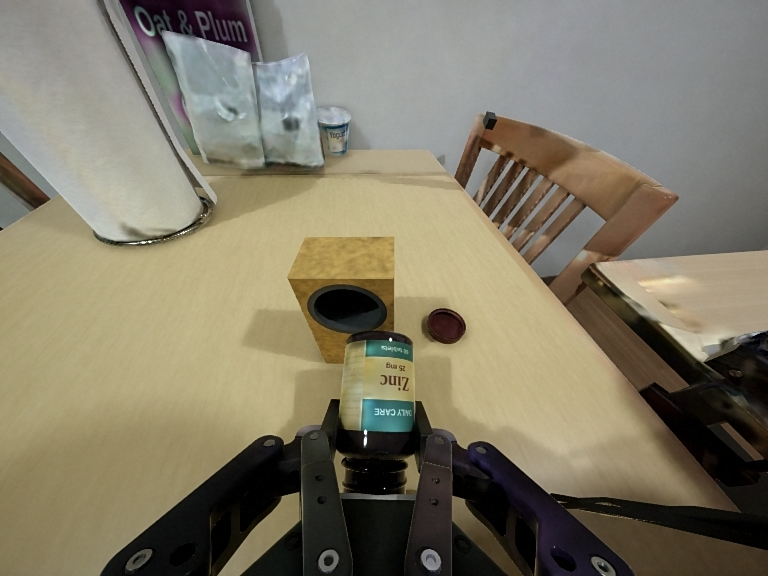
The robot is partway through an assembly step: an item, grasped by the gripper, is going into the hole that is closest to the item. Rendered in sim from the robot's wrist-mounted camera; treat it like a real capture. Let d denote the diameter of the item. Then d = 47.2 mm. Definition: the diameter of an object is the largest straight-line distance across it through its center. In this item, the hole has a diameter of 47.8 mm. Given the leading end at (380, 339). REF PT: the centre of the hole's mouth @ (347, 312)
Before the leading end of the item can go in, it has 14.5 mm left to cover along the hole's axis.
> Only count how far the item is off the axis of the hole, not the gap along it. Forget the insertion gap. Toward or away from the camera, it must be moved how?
Toward the camera
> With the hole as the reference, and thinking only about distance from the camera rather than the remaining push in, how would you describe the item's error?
Further from the camera than the target
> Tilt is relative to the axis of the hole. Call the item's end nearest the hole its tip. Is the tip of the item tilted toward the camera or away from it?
toward
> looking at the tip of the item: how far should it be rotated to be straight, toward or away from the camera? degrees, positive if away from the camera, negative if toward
+15°
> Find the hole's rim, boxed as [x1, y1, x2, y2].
[313, 289, 380, 330]
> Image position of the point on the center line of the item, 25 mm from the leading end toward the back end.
(378, 376)
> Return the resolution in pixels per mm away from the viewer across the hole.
0.8
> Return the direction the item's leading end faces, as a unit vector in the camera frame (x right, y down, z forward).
[0.03, -0.88, 0.47]
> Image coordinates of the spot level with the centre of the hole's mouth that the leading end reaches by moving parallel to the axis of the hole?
(380, 322)
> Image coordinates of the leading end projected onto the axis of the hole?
(344, 328)
